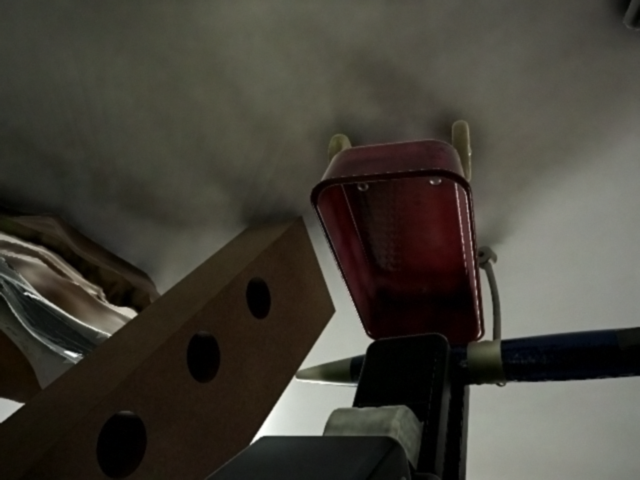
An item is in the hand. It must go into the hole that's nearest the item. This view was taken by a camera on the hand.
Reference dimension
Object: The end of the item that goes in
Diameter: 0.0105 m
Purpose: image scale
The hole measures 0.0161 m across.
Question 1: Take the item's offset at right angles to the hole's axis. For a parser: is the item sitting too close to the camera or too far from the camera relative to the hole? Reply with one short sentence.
It is too far from the camera.
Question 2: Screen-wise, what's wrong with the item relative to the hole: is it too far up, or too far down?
It's too far down on the screen.
